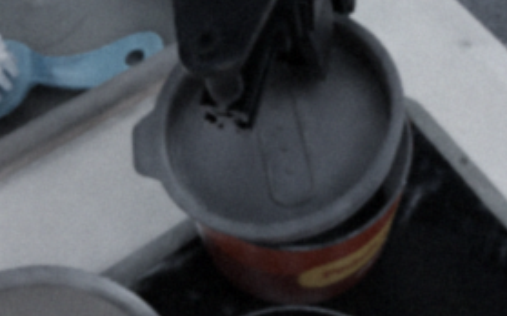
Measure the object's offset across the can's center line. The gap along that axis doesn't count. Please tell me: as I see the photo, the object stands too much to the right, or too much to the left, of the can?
Too much to the left
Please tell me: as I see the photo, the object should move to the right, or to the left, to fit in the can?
To the right
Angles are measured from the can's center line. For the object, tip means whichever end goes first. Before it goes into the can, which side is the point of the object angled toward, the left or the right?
It's angled toward the right.
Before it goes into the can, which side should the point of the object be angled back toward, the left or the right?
It should be angled back toward the left.
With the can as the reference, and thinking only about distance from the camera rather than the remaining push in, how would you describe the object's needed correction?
Further from the camera
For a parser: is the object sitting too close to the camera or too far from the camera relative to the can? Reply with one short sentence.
It is too close to the camera.
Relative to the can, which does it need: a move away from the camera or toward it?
away
